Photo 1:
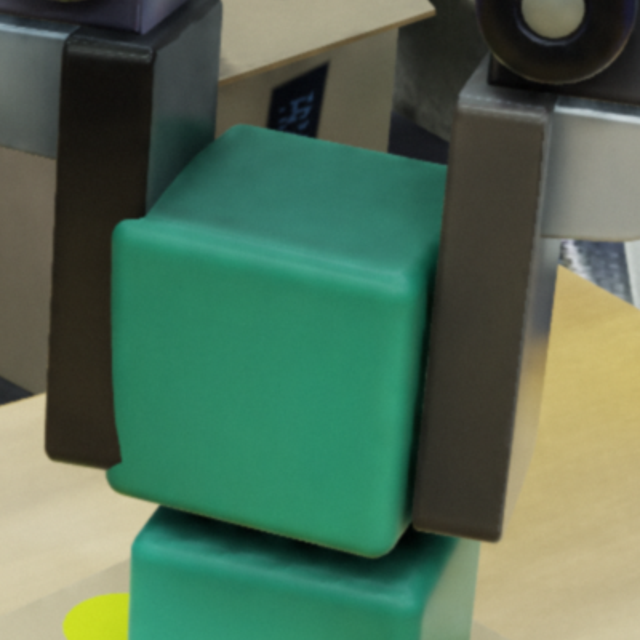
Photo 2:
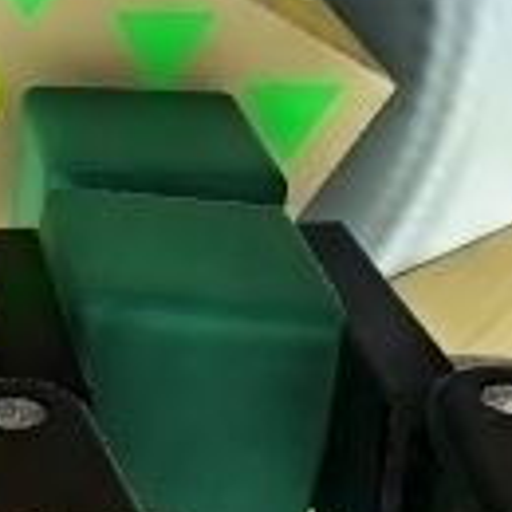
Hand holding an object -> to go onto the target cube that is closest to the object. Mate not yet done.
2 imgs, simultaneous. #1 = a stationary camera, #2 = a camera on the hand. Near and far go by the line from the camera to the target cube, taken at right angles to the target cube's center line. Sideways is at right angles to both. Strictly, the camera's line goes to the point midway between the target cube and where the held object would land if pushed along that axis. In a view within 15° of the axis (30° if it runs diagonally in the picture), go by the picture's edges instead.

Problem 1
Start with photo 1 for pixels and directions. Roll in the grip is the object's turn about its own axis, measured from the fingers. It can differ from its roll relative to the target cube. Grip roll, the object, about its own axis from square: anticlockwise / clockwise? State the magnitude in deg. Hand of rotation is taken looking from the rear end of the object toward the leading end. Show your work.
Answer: Across its leading end, its midline runs from [161, 431] to [436, 498]
Square in the fingers, that would run from [155, 439] to [440, 489]
So it's rolled about 7° clockwise
Answer: 7° clockwise
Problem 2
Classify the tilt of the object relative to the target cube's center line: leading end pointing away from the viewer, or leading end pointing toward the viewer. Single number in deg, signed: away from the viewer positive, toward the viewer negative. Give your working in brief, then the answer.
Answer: Leading end at [296, 464]
20 mm back along its center line: [310, 255]
If it were straight, that would be at [310, 256]
The difference has a component of 0.7 px away from the viewer
At about 5.1 px/mm, that's 0.7 / 5.1 = 0.1 mm
Its rear end leans asin(0.1 / 20) = 0° that way
Answer: 0
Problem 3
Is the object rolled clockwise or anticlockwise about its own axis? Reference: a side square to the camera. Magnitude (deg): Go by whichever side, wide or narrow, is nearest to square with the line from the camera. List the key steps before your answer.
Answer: Across its leading end, its midline runs from [161, 431] to [436, 498]
Square to the camera, that would run from [148, 455] to [443, 473]
So it's rolled about 20° clockwise
Answer: 20° clockwise
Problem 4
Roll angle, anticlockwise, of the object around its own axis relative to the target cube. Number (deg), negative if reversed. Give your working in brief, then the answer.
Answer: Across its leading end, its midline runs from [161, 431] to [436, 498]
Matched to the target cube, that would run from [158, 435] to [438, 494]
So it's rolled about 4° clockwise
Answer: -4
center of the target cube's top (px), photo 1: [316, 495]
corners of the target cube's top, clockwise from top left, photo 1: [228, 403], [491, 457], [417, 600], [126, 537]
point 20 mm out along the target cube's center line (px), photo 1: [331, 289]
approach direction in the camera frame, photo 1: [-0.09, 0.90, 0.44]
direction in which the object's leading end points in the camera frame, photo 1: [-0.09, 0.90, 0.43]
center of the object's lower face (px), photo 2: [144, 300]
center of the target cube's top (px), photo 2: [157, 284]
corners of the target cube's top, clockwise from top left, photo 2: [51, 172], [293, 180], [257, 389], [29, 383]
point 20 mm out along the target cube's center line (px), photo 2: [197, 385]
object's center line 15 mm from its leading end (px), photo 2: [173, 375]
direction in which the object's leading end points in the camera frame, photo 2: [-0.03, -0.40, 0.91]
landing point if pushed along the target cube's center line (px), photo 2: [139, 287]
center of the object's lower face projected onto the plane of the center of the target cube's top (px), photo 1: [294, 493]
